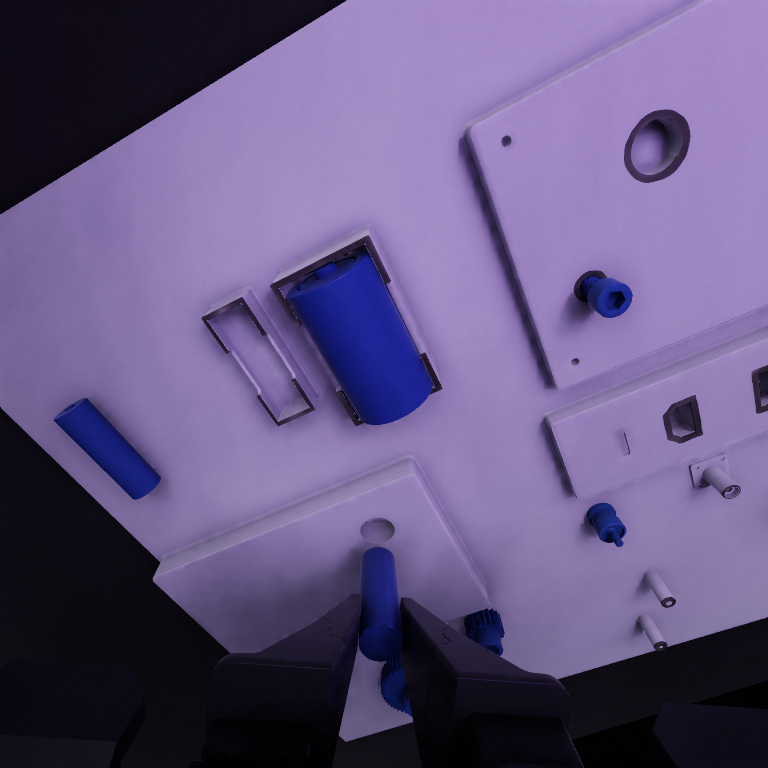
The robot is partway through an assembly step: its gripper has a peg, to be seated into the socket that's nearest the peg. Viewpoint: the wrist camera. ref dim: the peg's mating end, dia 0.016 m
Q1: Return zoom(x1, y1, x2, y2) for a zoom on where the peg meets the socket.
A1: zoom(240, 450, 500, 710)
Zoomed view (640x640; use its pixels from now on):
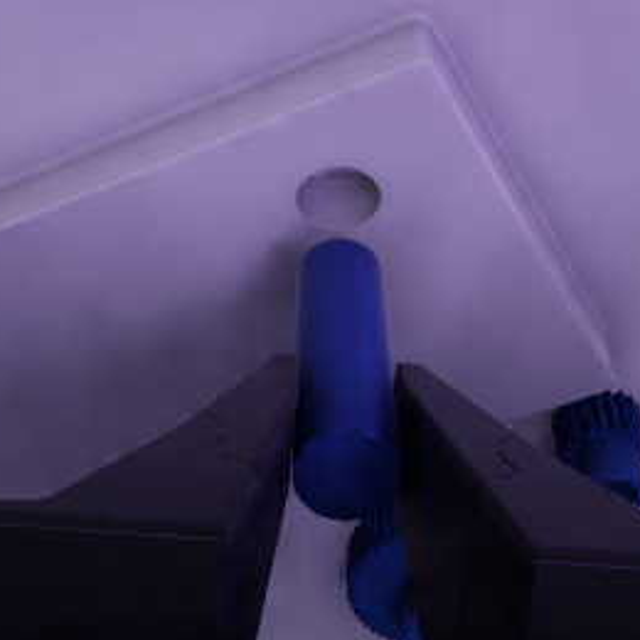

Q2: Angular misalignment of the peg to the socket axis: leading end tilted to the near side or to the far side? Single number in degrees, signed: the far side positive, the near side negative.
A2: 15

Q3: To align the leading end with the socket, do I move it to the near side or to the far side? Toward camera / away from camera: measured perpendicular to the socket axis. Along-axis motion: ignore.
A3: near side

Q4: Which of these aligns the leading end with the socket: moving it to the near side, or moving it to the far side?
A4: near side
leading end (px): (339, 274)
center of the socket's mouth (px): (338, 199)
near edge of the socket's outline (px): (337, 167)
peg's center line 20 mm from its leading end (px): (342, 344)
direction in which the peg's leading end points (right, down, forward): [-0.04, -0.21, 0.98]
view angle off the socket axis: 45 deg
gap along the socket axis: 16 mm
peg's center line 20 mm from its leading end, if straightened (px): (341, 368)
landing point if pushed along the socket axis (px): (337, 210)
